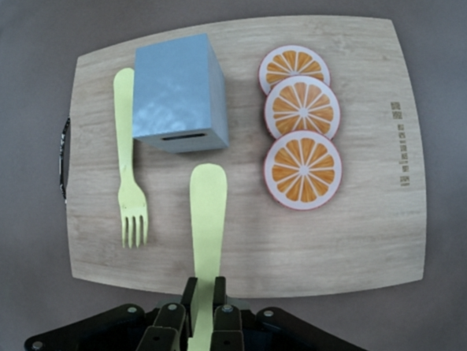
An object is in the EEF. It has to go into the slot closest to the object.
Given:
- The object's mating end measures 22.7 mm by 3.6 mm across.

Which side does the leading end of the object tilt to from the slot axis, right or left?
Right
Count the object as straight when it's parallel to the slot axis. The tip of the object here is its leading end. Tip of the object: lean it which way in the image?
Left
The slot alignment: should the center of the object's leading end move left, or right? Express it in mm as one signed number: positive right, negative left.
-14.2
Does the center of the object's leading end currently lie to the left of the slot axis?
No
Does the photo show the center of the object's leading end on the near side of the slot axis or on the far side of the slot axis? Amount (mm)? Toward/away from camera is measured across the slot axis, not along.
Hard to tell from this view: somewhere between 1.0 mm to the near side and 10.0 mm to the far side. I'd look again from closer, or from another side.
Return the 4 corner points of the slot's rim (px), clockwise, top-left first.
(160, 138), (203, 133), (206, 135), (165, 140)
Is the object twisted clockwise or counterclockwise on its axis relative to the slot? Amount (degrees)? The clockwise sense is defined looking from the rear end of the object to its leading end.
9° clockwise
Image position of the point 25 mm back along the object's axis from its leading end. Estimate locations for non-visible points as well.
(208, 204)
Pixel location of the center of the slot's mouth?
(183, 137)
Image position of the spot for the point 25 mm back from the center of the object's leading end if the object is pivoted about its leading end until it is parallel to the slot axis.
(210, 204)
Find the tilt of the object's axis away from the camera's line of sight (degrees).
83
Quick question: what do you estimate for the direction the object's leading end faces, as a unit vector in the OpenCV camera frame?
[-0.01, -1.00, 0.09]
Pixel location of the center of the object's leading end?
(208, 163)
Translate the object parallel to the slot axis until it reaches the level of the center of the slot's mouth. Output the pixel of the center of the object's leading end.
(207, 138)
